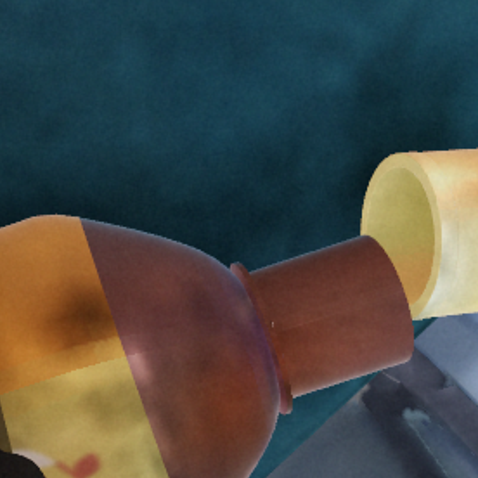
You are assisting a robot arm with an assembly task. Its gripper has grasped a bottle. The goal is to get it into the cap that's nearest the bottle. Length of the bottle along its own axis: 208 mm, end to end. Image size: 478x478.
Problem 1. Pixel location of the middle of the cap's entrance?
(397, 238)
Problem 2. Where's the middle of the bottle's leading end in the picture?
(383, 298)
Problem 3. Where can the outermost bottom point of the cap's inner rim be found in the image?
(402, 308)
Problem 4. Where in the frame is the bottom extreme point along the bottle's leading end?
(403, 361)
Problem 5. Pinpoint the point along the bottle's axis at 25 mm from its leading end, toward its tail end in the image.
(255, 341)
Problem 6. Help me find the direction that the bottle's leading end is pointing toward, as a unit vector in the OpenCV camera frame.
[0.95, -0.32, -0.05]
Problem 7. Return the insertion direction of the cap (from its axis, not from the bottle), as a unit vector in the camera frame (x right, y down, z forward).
[0.99, -0.10, 0.11]
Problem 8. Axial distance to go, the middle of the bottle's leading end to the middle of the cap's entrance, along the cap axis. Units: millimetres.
4.0 mm
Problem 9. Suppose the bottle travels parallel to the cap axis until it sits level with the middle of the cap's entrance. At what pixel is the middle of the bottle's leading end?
(404, 296)
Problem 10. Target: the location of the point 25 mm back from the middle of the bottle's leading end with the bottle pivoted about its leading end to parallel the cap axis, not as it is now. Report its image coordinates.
(254, 311)
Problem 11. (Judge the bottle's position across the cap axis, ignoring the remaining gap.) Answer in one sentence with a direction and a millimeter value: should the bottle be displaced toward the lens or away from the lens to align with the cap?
It should be displaced 1.2 mm away from the lens.
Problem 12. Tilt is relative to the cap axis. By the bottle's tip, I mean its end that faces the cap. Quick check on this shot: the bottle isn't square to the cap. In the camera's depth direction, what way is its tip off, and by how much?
Toward the camera, 8.1°
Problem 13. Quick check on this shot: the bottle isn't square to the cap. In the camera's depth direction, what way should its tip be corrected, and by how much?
Away from the camera, 8.1°
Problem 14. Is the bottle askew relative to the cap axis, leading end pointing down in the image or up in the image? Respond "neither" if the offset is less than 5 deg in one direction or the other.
up
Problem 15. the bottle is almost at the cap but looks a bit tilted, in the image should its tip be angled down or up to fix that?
its tip should be angled down.
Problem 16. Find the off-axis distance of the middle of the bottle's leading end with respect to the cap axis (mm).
11.0
